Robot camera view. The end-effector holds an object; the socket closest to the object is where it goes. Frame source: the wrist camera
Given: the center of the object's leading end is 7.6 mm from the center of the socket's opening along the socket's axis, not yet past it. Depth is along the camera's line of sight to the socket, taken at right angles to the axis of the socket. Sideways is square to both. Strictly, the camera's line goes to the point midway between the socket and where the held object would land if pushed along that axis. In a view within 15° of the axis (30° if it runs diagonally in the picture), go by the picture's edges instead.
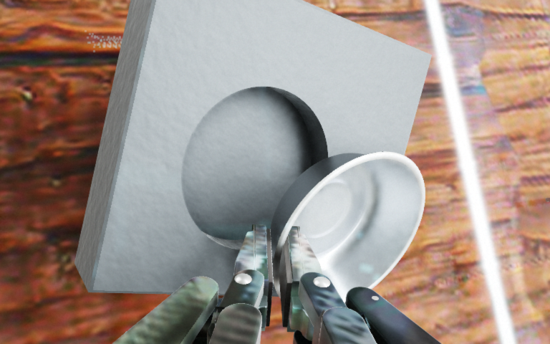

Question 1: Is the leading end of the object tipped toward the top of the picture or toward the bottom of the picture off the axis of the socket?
Up

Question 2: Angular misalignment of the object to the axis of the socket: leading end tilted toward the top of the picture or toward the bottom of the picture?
Up

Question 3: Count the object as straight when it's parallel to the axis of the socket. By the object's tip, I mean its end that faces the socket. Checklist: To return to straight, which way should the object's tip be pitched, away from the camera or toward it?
The tip should be pitched 9° away from the camera.

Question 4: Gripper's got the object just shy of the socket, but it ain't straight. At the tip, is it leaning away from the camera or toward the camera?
Toward

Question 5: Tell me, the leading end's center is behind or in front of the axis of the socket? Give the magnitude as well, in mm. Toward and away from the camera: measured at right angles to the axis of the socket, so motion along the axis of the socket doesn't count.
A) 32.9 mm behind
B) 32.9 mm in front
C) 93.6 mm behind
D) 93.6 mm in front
A

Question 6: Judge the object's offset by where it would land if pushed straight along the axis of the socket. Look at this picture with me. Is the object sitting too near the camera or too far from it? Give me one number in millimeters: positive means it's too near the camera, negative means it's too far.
-32.9 mm

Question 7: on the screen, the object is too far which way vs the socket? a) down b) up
a

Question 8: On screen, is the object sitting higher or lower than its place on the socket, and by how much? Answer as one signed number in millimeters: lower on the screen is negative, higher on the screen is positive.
-4.4 mm

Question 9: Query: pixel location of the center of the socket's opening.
(260, 170)

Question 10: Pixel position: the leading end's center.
(323, 210)

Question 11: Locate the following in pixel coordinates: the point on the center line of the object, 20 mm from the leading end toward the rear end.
(352, 236)

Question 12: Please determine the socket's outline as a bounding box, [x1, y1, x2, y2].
[181, 86, 327, 249]

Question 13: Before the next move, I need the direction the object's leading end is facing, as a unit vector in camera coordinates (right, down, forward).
[-0.51, -0.46, 0.72]

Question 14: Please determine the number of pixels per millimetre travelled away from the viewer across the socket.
2.1

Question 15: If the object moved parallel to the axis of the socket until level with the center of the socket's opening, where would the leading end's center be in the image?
(313, 205)

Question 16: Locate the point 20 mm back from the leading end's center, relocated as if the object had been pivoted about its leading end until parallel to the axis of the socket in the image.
(353, 224)
